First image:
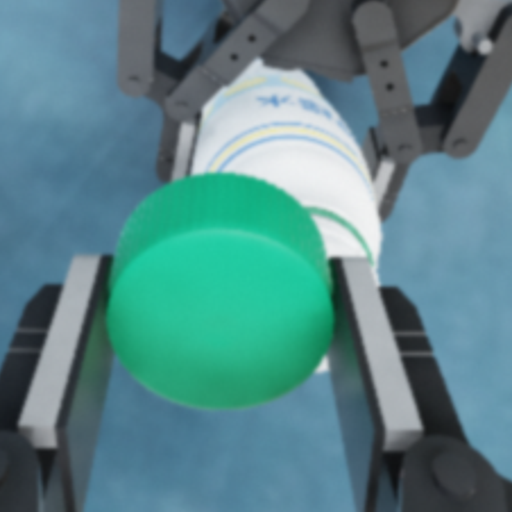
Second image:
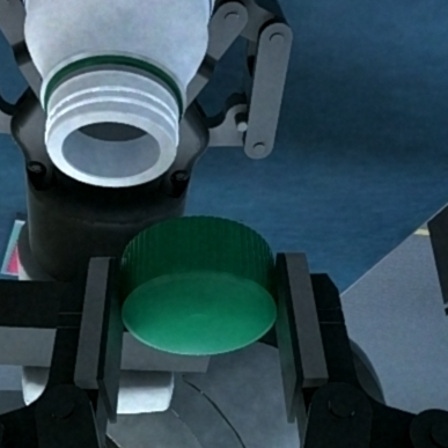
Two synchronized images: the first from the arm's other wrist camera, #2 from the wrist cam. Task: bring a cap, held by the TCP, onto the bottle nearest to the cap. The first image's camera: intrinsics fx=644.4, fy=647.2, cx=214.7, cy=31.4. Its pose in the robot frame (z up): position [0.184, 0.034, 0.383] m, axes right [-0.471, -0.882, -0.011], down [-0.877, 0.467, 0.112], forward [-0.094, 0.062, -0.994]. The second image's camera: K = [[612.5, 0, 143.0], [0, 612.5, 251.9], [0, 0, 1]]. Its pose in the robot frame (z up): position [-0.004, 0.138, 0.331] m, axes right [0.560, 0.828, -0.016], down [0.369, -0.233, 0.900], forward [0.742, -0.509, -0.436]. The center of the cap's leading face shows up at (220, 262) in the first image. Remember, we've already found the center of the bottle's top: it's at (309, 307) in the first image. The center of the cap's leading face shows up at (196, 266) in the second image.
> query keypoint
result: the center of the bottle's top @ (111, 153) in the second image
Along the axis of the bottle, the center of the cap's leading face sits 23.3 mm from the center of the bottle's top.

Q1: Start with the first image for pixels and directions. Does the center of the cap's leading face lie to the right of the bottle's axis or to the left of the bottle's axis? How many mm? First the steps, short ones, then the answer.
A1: Leading end at (220, 262), bottle at (309, 307)
Gap along the axis ≈ 23.3 mm
Pushed straight on, it lands at (221, 216)
Its miss has a component of 75.0 px to the left
Scale that way ≈ 4.2 px/mm
Offset = 75.0 / 4.2 = 17.9 mm
=> Left, 17.9 mm
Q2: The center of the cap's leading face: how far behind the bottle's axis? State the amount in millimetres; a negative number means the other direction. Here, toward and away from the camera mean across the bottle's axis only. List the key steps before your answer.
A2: The first image: leading end at (220, 262), bottle at (309, 307)
The second image: leading end at (196, 266), bottle at (111, 153)
Let g be the gap along the axis, d the offset away from the first image's camera, and s the offset to the right in the first image
s ≈ -17.8 mm
In the first image it looks -11.7 mm out along the axis: 0.5 g + 0.86 d + 0.09 s = -11.7
In the second image it looks 29.6 mm out along the axis: 0.82 g - 0.54 d + 0.18 s = 29.6
Solving: g = 23.3 mm, d = -25.3 mm
=> -25.3
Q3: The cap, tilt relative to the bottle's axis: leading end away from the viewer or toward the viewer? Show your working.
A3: If it were straight, the cap would be seen about 26° from end-on
It's seen about 39° from end-on
Its rear end leans 39 - 26 = 13° away from the viewer, so its leading end points toward the viewer
=> Toward
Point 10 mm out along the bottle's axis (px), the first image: (315, 331)
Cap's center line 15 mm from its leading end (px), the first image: (220, 319)
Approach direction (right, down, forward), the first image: [0.01, -0.11, 0.99]
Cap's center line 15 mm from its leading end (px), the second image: (198, 311)
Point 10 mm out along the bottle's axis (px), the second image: (110, 185)
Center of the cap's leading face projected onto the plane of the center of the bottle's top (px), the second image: (195, 194)
